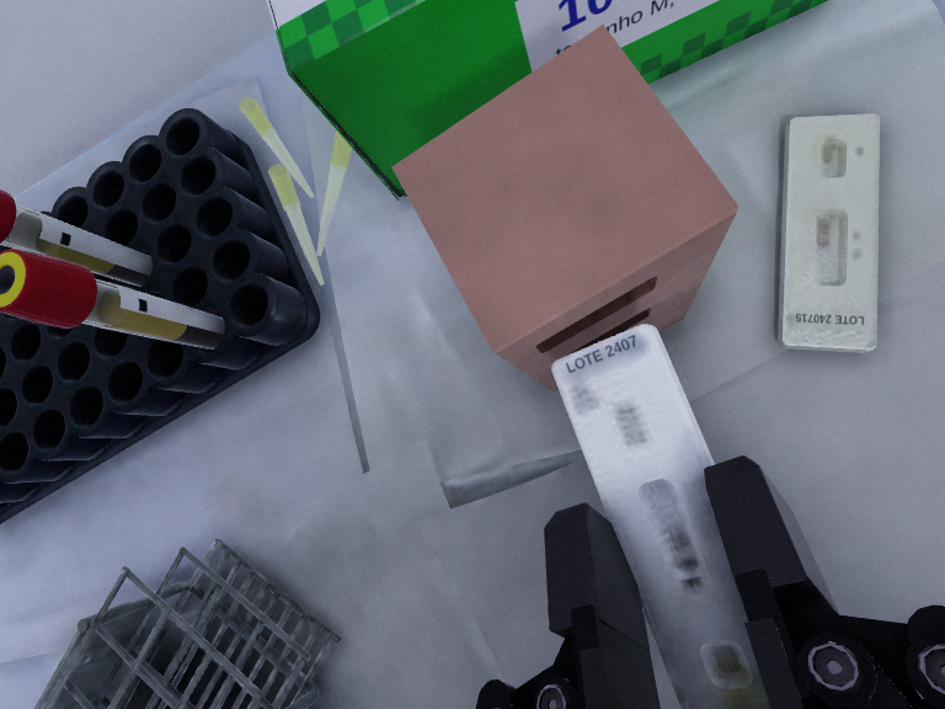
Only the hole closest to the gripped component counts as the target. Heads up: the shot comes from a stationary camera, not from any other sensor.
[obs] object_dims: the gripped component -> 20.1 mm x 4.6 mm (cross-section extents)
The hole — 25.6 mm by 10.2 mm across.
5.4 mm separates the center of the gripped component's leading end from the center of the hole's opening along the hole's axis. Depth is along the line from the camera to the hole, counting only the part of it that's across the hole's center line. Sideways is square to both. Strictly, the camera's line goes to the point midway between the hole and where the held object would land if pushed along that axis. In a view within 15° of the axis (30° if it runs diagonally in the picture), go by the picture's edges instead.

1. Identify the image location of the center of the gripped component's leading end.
[599, 342]

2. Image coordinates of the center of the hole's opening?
[596, 316]

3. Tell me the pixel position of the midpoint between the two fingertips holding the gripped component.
[659, 499]

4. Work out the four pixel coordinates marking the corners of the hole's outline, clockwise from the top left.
[534, 346], [657, 274], [654, 289], [542, 354]

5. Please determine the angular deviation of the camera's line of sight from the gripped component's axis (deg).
83

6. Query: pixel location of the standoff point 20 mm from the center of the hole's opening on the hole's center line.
[652, 407]

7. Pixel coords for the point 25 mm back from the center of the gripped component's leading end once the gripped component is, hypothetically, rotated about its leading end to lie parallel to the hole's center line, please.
[674, 465]

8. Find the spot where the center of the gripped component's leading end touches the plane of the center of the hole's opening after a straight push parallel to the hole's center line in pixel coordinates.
[584, 318]

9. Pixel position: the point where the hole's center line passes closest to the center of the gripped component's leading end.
[610, 340]

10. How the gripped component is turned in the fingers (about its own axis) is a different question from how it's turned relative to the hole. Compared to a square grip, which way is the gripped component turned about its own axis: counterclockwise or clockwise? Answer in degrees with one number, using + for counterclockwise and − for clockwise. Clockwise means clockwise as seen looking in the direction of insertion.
+1

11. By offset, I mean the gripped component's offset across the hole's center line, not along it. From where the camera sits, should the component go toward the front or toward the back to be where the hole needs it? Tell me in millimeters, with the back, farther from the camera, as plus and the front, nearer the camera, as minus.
+4.4 mm

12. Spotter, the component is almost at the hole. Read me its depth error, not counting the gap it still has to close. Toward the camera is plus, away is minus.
+4.4 mm

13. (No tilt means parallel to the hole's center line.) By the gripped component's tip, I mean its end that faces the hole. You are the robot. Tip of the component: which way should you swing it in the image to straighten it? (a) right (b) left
b

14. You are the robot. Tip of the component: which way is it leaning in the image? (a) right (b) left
a

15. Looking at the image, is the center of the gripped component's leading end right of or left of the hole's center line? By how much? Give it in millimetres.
2.0 mm left

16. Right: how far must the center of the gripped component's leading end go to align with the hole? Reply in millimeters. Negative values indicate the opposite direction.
+2.0

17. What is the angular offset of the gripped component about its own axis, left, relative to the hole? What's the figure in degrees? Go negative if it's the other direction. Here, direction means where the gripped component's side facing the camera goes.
+16

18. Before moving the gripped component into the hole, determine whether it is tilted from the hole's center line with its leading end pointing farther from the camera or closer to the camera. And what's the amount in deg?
3° closer
